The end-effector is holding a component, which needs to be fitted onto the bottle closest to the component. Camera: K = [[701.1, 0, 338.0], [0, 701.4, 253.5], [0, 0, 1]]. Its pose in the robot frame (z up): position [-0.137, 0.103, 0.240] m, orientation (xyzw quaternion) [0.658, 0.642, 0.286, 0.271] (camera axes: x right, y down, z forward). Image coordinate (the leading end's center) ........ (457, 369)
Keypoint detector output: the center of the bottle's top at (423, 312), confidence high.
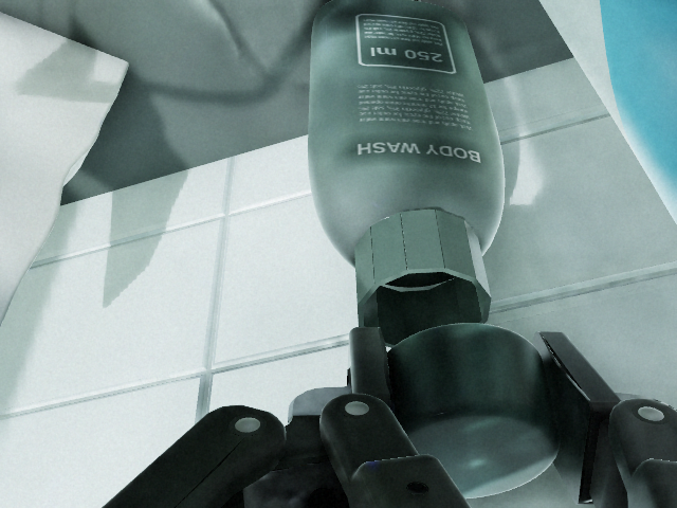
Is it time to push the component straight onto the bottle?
Not yet. Tilt the component's back end 4° away from the camera, pivoting on its leading end. Move the component 5.9 mm left and 2.9 mm toward the camera. Then slide it straight on.

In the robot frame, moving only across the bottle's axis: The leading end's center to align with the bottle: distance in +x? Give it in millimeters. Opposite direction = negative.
-1.8

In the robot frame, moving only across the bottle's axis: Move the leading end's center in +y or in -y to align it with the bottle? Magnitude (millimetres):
-y, 6.3 mm

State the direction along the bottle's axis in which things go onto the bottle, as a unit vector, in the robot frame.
[0.00, 0.00, -1.00]

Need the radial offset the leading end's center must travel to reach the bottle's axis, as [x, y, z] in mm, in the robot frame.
[-1.8, -6.3, 0.0]

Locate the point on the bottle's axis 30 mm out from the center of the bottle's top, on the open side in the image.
(439, 421)

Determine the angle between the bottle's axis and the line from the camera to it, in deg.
52°

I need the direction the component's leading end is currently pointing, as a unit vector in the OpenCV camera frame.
[0.00, -0.68, 0.74]

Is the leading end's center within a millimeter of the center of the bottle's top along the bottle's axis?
No

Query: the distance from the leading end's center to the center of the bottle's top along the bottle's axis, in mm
15.6 mm

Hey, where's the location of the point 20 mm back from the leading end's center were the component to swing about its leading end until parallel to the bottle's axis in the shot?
(471, 448)

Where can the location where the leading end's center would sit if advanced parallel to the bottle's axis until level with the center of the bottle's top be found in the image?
(448, 316)
